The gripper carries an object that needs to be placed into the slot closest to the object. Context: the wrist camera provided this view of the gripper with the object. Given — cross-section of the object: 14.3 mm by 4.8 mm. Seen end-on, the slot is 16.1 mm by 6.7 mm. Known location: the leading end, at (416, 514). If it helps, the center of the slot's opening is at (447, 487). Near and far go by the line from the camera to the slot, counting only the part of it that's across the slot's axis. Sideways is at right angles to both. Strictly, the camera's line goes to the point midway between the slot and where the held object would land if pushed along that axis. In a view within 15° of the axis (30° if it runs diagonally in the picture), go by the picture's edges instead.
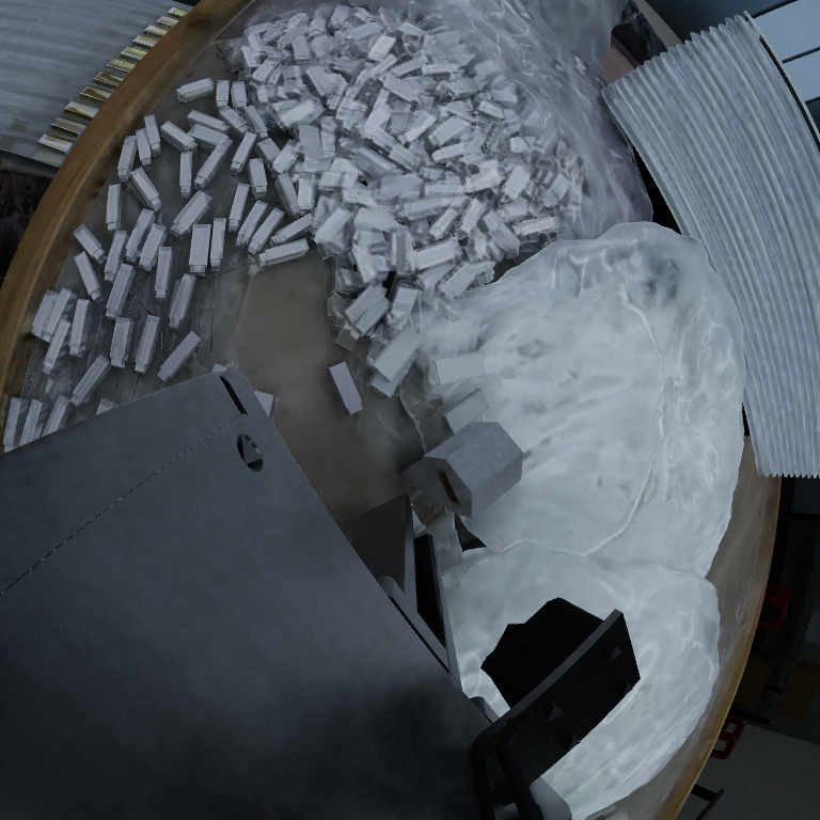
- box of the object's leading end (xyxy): [408, 501, 426, 527]
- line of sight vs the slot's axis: 66°
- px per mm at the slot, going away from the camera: 0.9
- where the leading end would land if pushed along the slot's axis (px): (448, 491)
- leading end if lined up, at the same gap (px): (415, 510)
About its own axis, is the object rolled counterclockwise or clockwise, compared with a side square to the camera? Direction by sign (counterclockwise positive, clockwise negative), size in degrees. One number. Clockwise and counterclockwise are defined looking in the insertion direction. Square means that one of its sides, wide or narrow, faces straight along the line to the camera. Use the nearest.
-26
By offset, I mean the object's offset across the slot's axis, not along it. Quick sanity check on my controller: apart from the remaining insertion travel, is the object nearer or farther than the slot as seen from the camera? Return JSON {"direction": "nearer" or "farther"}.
{"direction": "farther"}
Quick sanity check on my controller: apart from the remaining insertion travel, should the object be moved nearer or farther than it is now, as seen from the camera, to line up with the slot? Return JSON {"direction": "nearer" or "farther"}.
{"direction": "nearer"}
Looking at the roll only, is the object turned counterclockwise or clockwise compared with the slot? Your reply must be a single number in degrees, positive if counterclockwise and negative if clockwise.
+1
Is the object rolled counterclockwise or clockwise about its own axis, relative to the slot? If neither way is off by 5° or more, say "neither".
neither
